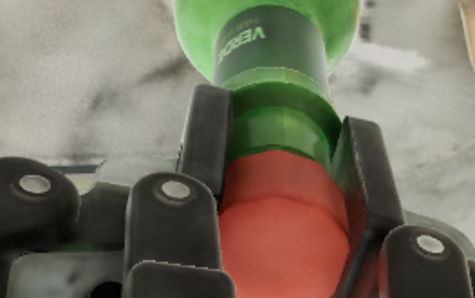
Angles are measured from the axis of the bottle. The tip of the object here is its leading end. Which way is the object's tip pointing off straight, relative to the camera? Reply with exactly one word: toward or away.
away

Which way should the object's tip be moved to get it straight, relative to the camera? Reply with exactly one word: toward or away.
toward
